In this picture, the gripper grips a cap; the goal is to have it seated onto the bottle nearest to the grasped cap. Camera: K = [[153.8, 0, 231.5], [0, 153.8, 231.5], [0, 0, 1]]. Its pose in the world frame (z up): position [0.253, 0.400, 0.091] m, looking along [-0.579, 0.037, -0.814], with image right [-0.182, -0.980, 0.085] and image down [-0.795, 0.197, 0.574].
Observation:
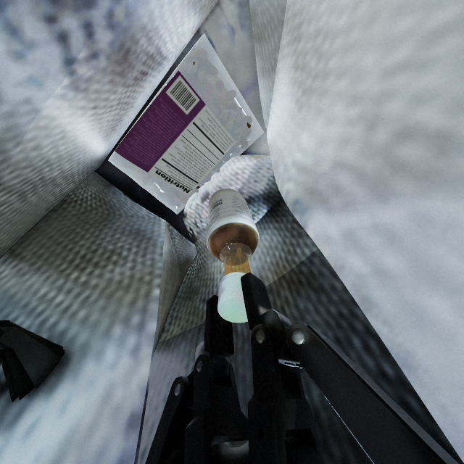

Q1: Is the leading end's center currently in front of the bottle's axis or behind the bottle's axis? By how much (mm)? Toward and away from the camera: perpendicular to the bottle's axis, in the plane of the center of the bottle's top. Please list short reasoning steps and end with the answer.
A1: Leading end at [237, 285], bottle at [239, 279]
Gap along the axis ≈ 8.4 mm
Pushed straight on, it lands at [236, 277]
Its miss has a component of 2.7 px toward the viewer
Scale that way ≈ 0.7 px/mm
Offset = 2.7 / 0.7 = 3.9 mm
So: 3.9 mm in front

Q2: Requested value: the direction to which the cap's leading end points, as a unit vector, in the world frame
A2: [-0.11, -0.07, -0.99]

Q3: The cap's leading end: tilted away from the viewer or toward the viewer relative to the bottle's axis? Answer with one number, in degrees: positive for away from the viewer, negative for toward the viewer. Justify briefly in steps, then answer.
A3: If it were straight, the cap would be seen about 55° from end-on
It's seen about 49° from end-on
Its rear end leans 55 - 49 = 6° toward the viewer, so its leading end points away from the viewer
So: +6

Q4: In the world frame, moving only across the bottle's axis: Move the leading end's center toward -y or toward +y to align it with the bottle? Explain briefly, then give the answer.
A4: Move to the right ≈ 2.3 mm, along [-0.07, -1.00, 0.00]
Move away from the viewer ≈ 3.9 mm, along [-1.00, 0.07, 0.00]
y: 2.3 × -1.0 + 3.9 × 0.07 = -2.0 mm
So: -y

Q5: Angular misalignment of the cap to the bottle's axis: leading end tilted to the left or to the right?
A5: right
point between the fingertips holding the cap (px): [235, 289]
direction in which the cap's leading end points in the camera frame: [0.00, -0.50, 0.87]
